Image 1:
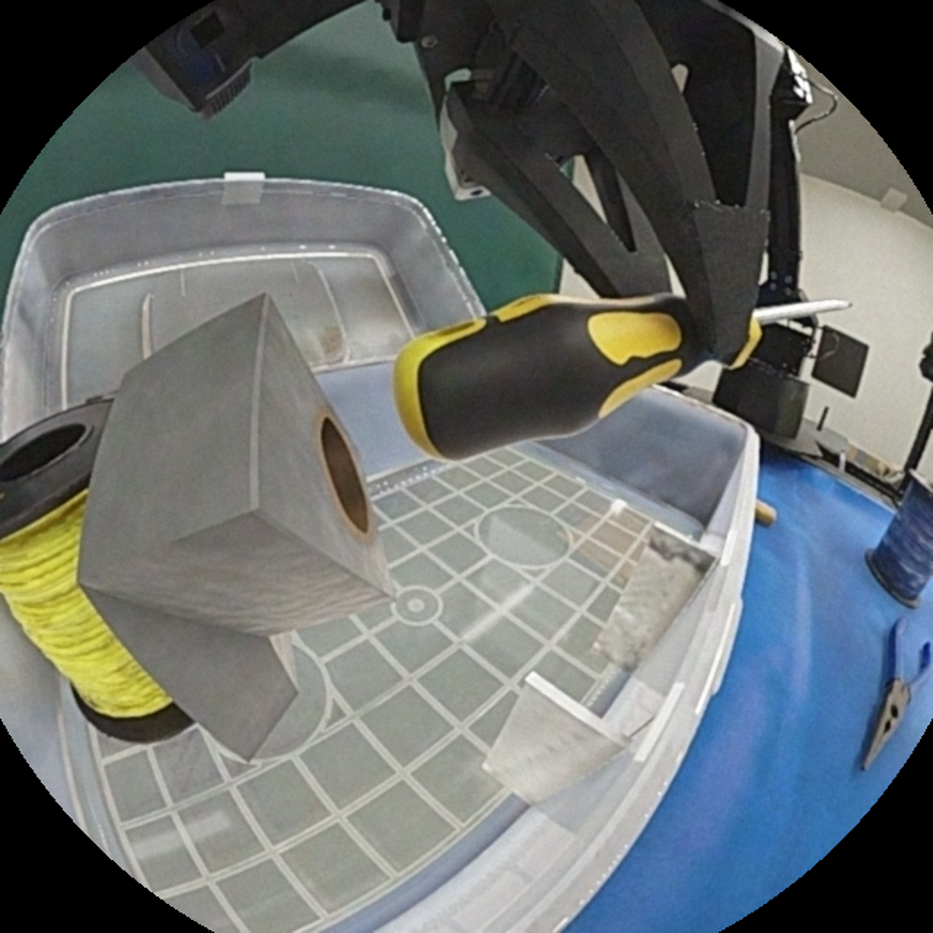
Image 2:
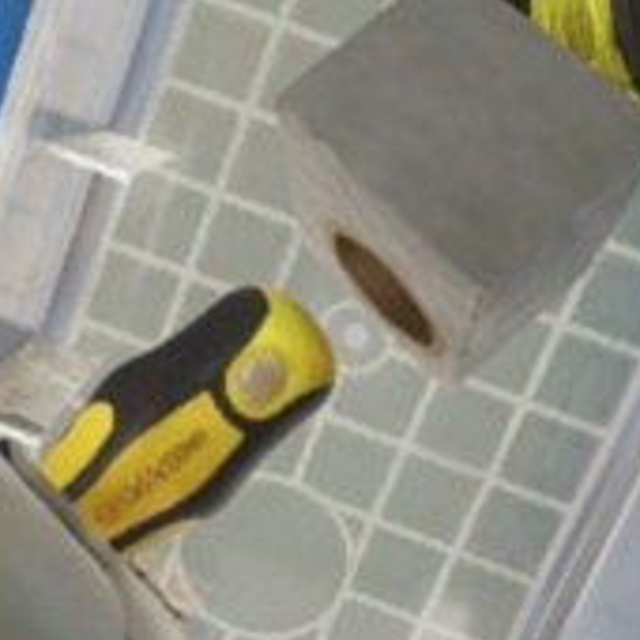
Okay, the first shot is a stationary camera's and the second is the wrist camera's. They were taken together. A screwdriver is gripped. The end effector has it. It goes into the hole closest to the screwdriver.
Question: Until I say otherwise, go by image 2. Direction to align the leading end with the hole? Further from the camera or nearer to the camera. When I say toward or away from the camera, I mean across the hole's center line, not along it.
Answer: Further
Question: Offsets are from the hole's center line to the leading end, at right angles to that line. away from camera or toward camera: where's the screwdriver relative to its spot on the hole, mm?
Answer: toward camera, 13.5 mm
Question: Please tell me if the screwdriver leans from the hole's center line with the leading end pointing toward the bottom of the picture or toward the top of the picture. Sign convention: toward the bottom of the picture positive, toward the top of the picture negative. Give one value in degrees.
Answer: 0.5
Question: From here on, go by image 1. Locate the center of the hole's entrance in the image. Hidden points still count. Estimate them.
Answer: (346, 474)
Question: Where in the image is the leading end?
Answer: (397, 412)
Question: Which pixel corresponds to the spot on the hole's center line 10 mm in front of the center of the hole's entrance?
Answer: (388, 459)
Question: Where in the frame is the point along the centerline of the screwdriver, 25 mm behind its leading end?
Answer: (523, 372)
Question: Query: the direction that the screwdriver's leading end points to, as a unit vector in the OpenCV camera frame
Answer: [-0.94, 0.32, -0.09]
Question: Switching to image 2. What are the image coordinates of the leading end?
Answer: (312, 318)
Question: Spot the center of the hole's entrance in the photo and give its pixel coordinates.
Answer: (381, 289)
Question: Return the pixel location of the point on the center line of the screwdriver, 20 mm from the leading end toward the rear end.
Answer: (219, 395)
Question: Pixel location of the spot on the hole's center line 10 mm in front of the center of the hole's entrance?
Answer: (340, 324)
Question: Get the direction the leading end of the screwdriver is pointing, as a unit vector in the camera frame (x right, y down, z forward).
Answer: [0.77, -0.62, 0.13]
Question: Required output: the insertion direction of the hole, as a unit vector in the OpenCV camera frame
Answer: [0.77, -0.62, 0.14]
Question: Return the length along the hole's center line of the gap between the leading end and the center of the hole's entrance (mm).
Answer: 15.6
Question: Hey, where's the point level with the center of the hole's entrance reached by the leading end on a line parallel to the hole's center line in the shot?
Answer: (381, 260)
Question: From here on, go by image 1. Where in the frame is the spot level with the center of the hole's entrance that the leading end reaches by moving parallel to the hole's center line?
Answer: (319, 440)
